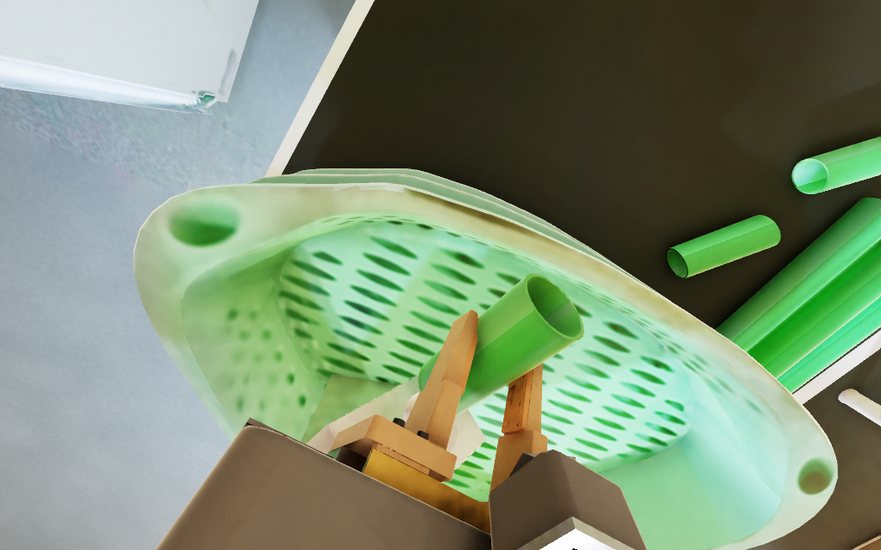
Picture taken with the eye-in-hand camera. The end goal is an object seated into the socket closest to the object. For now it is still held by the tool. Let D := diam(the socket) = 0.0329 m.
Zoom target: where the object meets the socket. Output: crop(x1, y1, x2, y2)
crop(380, 270, 610, 500)
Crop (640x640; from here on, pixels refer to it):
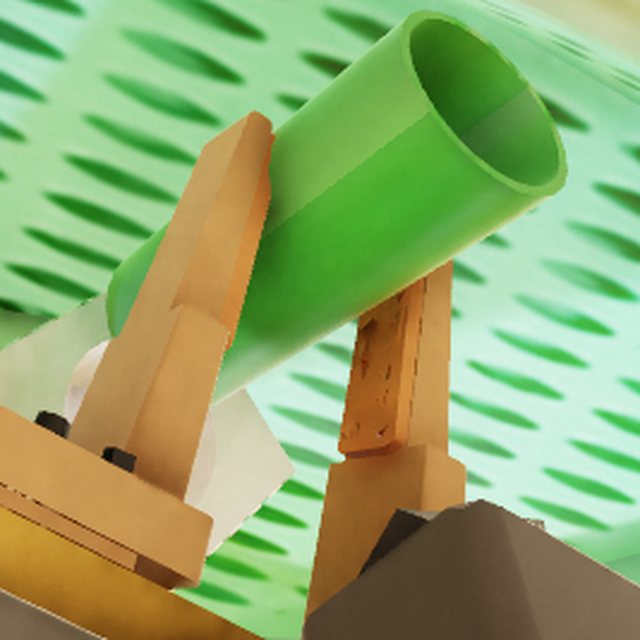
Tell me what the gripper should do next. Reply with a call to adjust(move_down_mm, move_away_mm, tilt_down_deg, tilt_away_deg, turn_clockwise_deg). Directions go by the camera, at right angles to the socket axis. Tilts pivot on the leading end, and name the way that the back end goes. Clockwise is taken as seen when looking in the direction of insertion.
adjust(11.6, -6.1, 1, -1, 0)
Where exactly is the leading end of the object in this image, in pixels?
[177, 324]
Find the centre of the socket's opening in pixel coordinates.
[142, 425]
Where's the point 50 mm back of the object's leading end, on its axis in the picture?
[359, 190]
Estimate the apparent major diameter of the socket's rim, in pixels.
193 px
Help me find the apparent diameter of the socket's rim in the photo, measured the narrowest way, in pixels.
146 px
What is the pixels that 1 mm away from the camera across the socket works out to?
4.4
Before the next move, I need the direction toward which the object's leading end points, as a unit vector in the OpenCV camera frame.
[-0.55, 0.60, 0.58]
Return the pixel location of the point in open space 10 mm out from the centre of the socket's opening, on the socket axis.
[172, 407]
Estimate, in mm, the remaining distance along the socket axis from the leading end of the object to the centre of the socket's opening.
15.2 mm
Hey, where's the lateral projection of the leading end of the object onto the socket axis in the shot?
[189, 397]
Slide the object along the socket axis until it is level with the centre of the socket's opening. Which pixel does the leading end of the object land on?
[133, 355]
